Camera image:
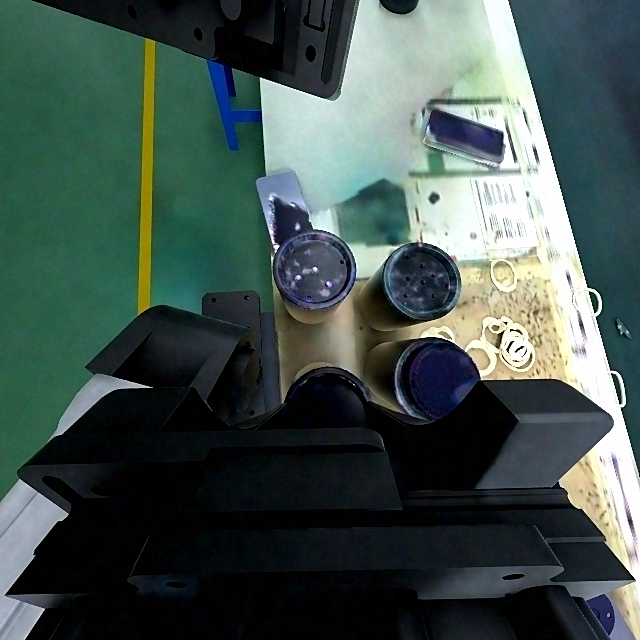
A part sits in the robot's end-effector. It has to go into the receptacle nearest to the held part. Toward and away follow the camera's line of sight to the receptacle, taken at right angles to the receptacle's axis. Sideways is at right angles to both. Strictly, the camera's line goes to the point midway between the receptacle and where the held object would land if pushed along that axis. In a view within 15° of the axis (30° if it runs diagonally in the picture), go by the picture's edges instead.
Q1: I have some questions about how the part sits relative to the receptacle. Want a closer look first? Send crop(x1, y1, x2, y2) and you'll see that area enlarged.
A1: crop(250, 300, 430, 480)
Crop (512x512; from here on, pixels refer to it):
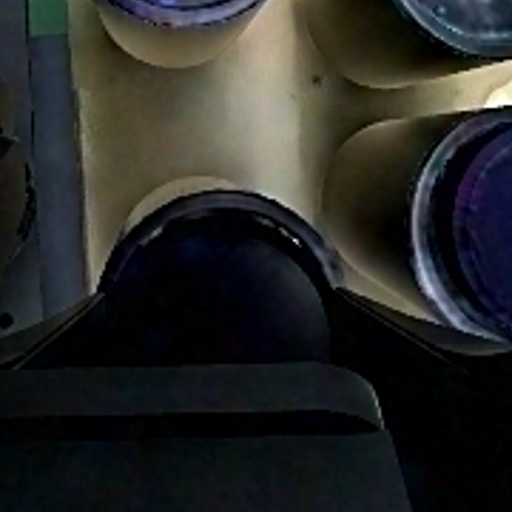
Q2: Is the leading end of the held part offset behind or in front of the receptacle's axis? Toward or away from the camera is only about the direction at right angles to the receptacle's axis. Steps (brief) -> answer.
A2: Leading end at (220, 320), receptacle at (224, 325)
Gap along the axis ≈ 4.7 mm
Pushed straight in, it lands at (218, 316)
Its miss has a component of 10.8 px toward the viewer
Scale that way ≈ 3.82 px/mm
Offset = 10.8 / 3.82 = 2.8 mm
Answer: In front
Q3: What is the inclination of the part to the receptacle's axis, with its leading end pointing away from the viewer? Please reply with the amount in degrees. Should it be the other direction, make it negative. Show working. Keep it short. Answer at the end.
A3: If it were straight, the part would be seen about 16° from end-on
It's seen about 17° from end-on
Its back end leans 17 - 16 = 1° away from the viewer, so its leading end points toward the viewer
Answer: -1
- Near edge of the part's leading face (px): (180, 215)
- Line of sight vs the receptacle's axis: 16 degrees
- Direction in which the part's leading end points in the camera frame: [0.00, 0.12, 0.99]
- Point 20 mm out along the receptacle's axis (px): (233, 348)
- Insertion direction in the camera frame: [-0.07, 0.15, 0.99]
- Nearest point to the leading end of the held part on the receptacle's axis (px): (226, 330)
